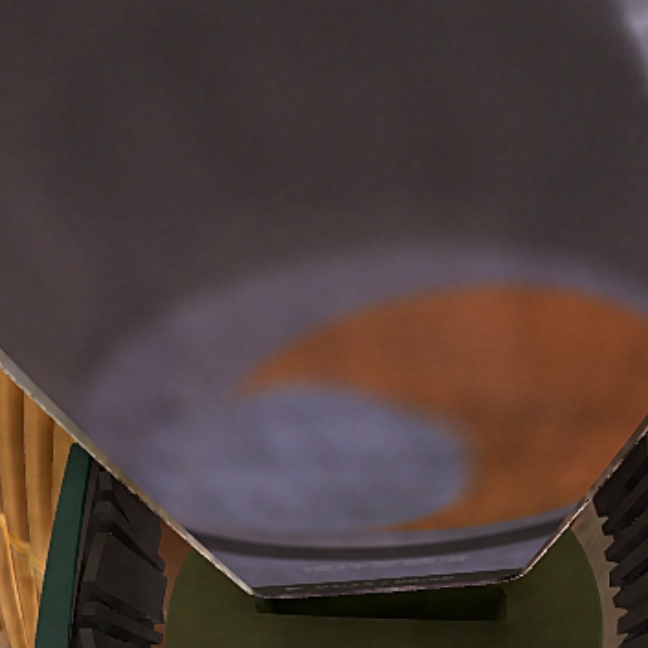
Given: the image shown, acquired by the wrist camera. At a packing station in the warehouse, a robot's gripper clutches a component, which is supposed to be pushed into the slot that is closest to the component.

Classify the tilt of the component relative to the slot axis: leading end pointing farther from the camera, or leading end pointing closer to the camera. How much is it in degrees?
Farther, 17 degrees
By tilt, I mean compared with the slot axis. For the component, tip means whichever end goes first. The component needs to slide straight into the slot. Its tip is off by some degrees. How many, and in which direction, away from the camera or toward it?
17 degrees, away from the camera.
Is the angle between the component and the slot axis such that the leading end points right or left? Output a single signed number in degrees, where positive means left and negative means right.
0
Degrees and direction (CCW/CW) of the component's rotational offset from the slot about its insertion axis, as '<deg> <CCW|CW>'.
7 CCW
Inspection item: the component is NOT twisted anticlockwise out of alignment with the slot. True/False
False
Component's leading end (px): (386, 574)
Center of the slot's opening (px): (379, 601)
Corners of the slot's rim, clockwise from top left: (260, 580), (505, 586), (507, 621), (254, 613)
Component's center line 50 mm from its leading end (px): (382, 512)
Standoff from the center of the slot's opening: 15.5 mm
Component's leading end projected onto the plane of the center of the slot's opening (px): (388, 600)
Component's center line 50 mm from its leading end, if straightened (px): (374, 450)
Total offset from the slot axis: 2.6 mm
